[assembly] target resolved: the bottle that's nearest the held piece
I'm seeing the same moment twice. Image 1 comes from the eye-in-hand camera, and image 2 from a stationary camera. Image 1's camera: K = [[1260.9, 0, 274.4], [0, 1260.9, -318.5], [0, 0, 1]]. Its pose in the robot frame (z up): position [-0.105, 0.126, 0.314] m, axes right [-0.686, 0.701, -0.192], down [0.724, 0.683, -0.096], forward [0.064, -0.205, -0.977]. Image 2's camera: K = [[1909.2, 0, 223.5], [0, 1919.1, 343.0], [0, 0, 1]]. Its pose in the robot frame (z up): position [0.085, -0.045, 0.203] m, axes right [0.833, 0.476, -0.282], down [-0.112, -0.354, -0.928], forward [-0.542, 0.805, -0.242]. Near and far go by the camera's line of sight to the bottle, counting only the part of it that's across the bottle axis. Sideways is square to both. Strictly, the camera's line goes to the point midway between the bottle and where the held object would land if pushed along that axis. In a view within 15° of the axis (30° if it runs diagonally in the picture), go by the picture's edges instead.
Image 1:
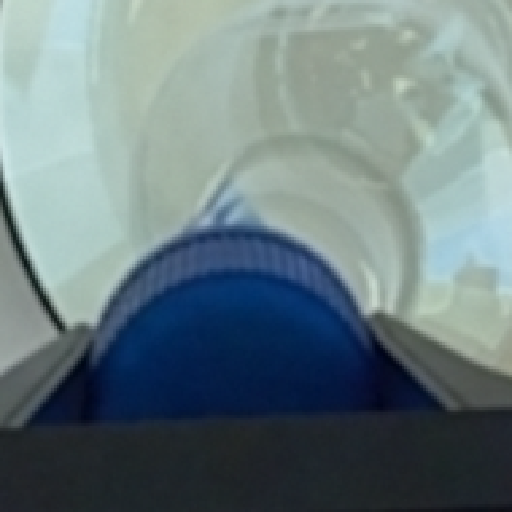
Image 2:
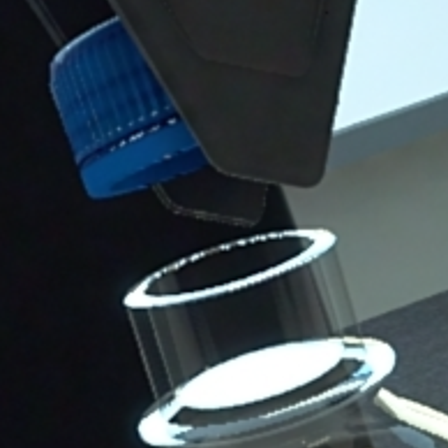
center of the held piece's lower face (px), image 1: [231, 369]
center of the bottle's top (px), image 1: [278, 304]
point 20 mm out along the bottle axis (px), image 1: [243, 375]
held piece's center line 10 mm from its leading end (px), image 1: [233, 410]
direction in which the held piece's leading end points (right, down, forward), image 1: [-0.05, 0.12, 0.99]
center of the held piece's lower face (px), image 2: [215, 150]
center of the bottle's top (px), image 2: [228, 265]
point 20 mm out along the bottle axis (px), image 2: [180, 107]
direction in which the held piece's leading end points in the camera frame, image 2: [0.35, 0.94, 0.00]
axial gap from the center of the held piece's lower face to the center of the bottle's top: 14.2 mm
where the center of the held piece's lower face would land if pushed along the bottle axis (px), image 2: [248, 262]
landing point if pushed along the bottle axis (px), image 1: [257, 319]

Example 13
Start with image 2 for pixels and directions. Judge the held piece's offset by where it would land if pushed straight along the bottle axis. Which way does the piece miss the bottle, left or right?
right

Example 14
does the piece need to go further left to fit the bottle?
yes

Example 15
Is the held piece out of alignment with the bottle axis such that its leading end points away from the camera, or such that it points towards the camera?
towards

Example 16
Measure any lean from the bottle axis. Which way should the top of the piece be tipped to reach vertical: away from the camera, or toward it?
toward

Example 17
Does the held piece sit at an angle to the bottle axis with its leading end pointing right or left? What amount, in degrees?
4° right

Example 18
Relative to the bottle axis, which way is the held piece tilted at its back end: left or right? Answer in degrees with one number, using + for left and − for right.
4

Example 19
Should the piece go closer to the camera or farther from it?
Farther

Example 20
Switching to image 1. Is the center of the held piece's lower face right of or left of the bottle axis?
left

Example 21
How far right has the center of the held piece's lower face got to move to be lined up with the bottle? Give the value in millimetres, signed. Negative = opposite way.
1.5
